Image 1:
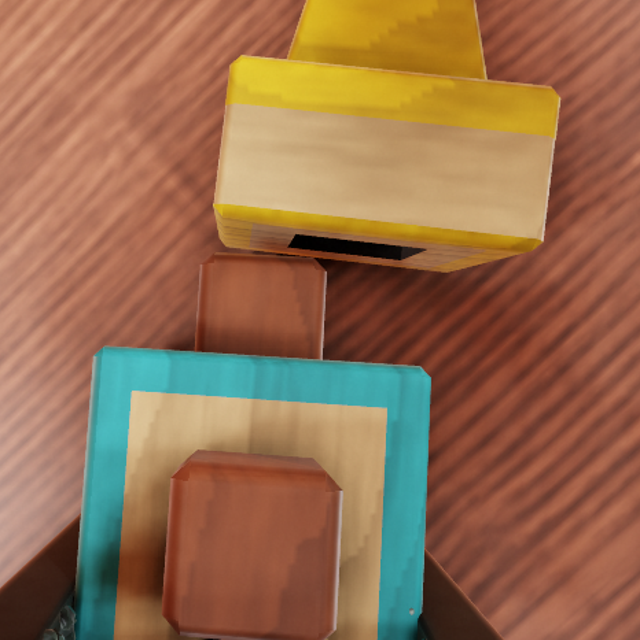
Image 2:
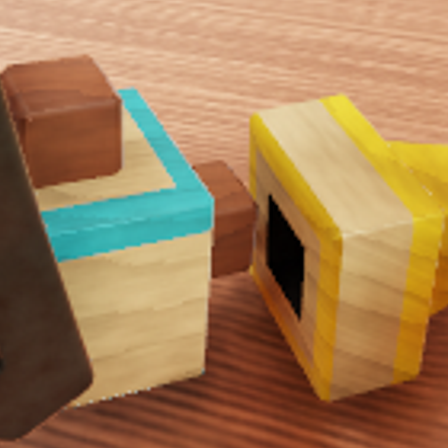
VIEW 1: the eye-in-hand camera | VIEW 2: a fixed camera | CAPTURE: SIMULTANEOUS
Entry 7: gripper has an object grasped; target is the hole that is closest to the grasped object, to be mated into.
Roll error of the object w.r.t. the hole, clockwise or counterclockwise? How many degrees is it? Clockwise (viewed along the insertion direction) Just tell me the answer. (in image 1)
Counterclockwise, 1 degree
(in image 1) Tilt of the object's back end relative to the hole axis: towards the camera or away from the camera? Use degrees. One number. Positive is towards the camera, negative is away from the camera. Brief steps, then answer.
Leading end at [262, 262]
30 mm back along its center line: [246, 530]
If it were straight, that would be at [230, 524]
The difference has a component of 4.8 px towards the camera
At about 2.32 px/mm, that's 4.8 / 2.32 = 2.1 mm
Its back end leans asin(2.1 / 30) = 4° that way, so its leading end points away from the camera
=> 4
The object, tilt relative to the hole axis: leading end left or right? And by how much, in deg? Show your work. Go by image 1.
Leading end at [262, 262]
30 mm back along its center line: [246, 530]
If it were straight, that would be at [230, 524]
The difference has a component of 17.5 px right
At about 8.98 px/mm, that's 17.5 / 8.98 = 1.9 mm
Its back end leans asin(1.9 / 30) = 4° that way, so its leading end points left
=> Left, 4 degrees
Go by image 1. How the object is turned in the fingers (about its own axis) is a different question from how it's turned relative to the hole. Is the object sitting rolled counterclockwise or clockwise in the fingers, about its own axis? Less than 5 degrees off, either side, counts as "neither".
neither
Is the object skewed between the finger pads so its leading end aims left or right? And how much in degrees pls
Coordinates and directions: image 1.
0 degrees
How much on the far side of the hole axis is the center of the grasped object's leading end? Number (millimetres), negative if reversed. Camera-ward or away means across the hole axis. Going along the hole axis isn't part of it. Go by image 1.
-2.1
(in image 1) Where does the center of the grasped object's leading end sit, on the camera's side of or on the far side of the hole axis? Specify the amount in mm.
Camera's side, 2.1 mm
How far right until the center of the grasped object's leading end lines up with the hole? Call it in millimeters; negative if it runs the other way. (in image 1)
9.9
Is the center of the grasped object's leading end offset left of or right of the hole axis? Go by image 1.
Left
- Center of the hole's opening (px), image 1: [352, 248]
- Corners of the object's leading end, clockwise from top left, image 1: [200, 248], [329, 256], [316, 274], [205, 267]
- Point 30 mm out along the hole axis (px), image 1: [320, 508]
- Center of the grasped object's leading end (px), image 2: [241, 214]
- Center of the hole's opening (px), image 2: [284, 256]
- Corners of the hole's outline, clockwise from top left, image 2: [267, 190], [305, 248], [301, 324], [265, 264]
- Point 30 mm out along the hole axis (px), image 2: [80, 304]
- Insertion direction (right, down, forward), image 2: [0.95, -0.21, 0.23]
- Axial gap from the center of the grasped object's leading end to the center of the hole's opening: 2.9 mm
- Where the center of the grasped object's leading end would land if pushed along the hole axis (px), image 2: [259, 210]
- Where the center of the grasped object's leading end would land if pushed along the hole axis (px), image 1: [265, 237]
